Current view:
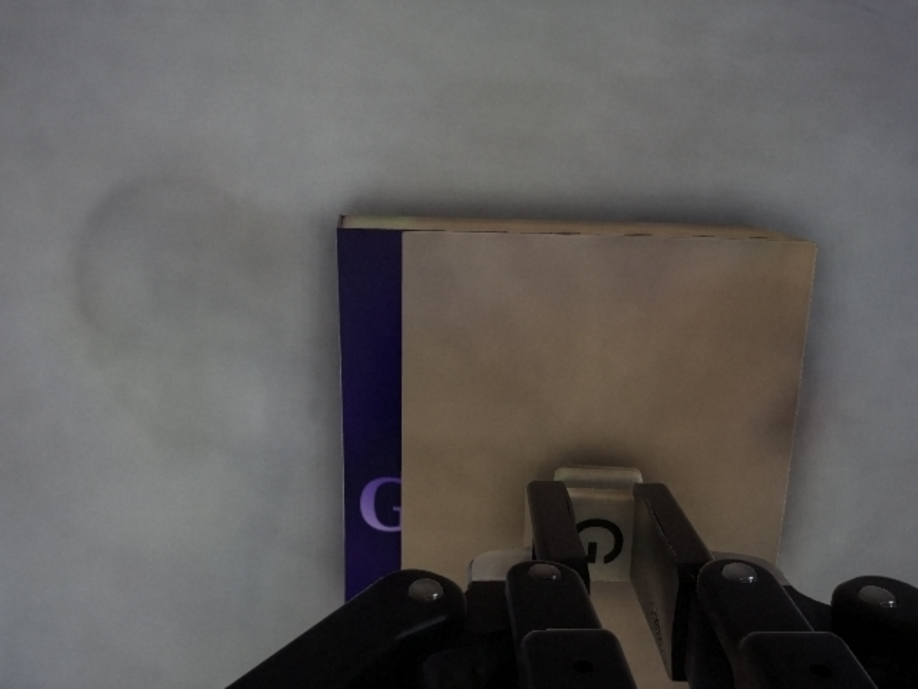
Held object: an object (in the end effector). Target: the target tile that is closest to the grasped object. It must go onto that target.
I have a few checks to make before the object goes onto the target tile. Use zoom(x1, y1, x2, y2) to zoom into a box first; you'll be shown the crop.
zoom(410, 400, 640, 630)
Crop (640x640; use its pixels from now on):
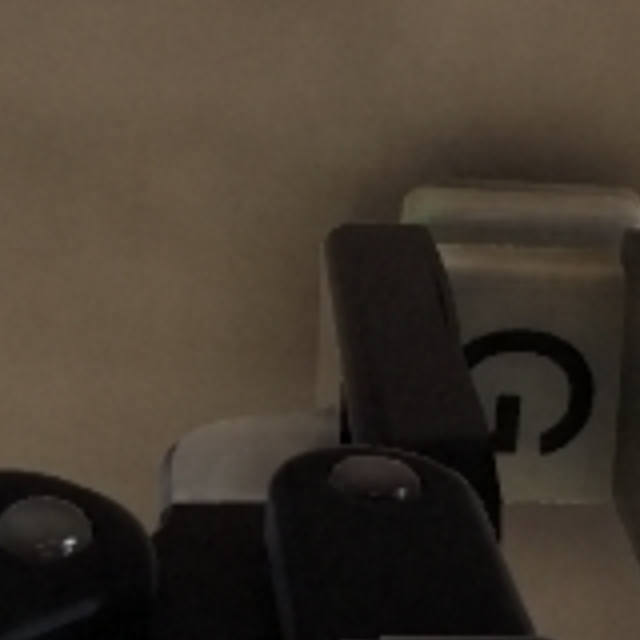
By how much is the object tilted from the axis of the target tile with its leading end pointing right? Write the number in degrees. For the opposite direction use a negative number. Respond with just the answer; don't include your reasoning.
-3.1
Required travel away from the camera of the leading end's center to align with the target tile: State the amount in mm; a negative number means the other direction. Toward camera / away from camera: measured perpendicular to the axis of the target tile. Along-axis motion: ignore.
2
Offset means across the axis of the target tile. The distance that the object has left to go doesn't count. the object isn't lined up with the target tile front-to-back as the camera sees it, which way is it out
forward, toward the camera
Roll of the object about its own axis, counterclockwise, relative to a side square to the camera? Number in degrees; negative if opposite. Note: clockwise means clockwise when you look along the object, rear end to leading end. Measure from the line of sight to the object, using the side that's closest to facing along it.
-19.8
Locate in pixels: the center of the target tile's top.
(520, 326)
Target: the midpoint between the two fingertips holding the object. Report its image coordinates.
(507, 355)
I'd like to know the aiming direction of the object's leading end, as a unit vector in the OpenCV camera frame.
[0.00, -0.26, 0.97]
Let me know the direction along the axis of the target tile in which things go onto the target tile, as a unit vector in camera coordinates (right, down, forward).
[0.06, -0.25, 0.97]
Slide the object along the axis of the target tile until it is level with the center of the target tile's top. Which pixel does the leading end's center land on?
(490, 313)
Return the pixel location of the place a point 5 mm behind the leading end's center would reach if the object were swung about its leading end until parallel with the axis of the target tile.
(505, 390)
